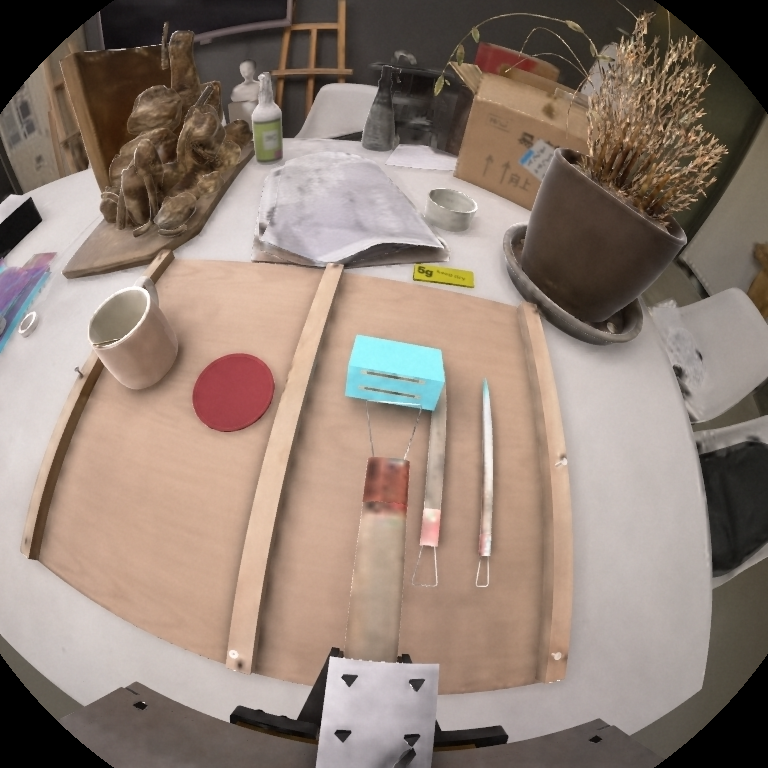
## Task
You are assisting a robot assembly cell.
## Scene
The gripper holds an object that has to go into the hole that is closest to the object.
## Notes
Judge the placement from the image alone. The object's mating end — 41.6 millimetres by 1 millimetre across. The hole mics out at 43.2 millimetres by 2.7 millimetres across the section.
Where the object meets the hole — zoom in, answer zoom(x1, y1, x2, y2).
zoom(280, 360, 580, 660)
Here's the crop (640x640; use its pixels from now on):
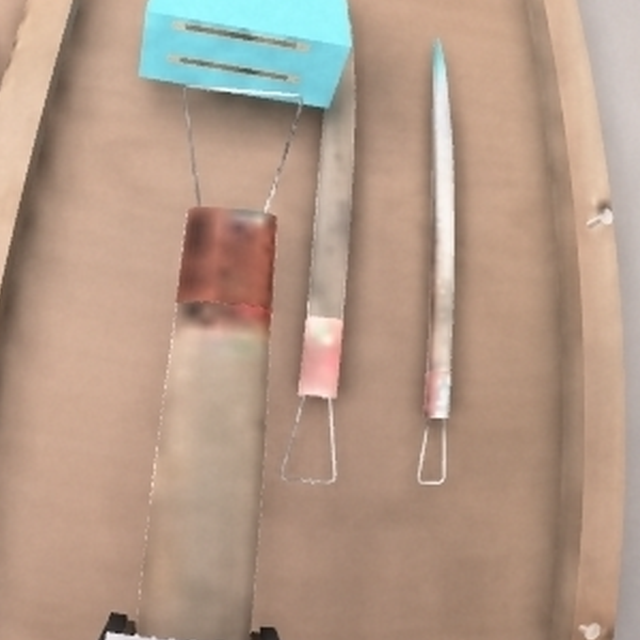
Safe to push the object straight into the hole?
No. Tilt the object's back end 9 degrees to the near side, pivoting on its leading end. Turn it 7 degrees clockwise, as seen from its back end. Move the object 2.3 mm left. Then slide it straight in.
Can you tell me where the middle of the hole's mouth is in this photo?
[241, 36]
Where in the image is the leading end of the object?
[243, 90]
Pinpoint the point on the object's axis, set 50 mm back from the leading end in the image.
[232, 219]
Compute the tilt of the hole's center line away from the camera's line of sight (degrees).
38 degrees
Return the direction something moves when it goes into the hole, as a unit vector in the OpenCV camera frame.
[0.07, -0.64, 0.77]
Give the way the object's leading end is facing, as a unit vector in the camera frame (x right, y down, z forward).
[0.09, -0.75, 0.66]
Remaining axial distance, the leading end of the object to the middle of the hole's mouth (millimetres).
30.1 mm
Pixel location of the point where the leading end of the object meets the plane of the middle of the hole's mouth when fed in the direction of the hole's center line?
[247, 35]
